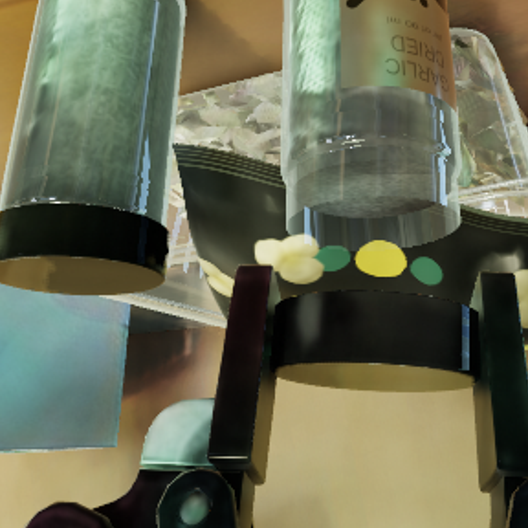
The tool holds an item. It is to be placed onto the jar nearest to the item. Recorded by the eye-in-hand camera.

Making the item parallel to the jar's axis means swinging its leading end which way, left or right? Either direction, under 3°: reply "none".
left
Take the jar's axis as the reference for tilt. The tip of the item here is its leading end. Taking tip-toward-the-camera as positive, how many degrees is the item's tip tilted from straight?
-2 degrees
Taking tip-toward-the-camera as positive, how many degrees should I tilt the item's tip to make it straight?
2 degrees
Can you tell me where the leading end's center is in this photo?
(378, 316)
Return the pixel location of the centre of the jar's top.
(372, 192)
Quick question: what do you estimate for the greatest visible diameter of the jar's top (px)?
160 px
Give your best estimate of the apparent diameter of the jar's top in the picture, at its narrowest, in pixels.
57 px
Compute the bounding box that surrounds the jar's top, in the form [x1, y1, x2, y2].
[292, 160, 452, 217]
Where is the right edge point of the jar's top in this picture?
(452, 189)
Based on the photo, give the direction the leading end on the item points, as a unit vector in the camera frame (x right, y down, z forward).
[0.05, -0.90, 0.42]
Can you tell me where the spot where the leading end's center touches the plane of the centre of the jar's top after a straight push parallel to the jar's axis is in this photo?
(373, 192)
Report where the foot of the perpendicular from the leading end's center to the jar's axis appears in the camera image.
(377, 315)
